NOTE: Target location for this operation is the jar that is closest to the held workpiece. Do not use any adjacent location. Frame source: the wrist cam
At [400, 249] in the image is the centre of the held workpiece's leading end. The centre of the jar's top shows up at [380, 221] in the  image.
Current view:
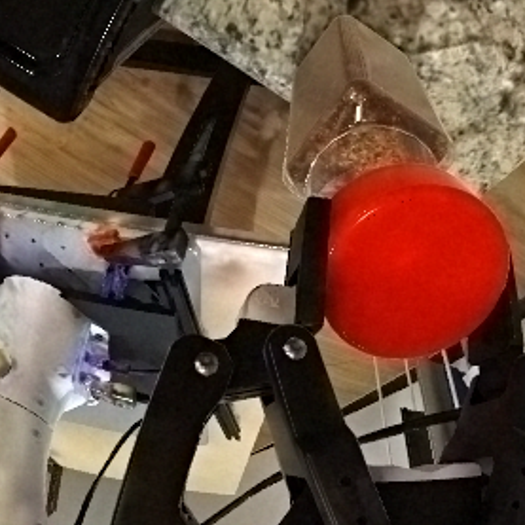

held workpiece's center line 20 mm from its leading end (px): [419, 280]
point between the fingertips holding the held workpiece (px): [405, 224]
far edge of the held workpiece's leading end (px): [418, 318]
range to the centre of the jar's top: 15.0 cm
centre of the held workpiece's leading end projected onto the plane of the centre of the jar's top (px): [392, 211]

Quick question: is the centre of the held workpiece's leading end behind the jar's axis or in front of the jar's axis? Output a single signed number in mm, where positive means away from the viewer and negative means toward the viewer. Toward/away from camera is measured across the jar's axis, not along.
-3.6

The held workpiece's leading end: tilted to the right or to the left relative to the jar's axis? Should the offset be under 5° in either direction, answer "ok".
left

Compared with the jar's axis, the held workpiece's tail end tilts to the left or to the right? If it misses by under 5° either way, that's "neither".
right

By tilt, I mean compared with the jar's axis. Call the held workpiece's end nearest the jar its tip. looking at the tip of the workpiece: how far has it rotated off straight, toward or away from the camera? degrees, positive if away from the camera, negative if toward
+18°

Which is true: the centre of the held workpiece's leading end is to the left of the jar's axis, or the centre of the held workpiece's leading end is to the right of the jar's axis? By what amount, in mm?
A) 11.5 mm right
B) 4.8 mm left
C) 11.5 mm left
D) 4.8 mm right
D

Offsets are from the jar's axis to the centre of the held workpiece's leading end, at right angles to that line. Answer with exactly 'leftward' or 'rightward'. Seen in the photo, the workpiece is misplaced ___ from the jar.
rightward
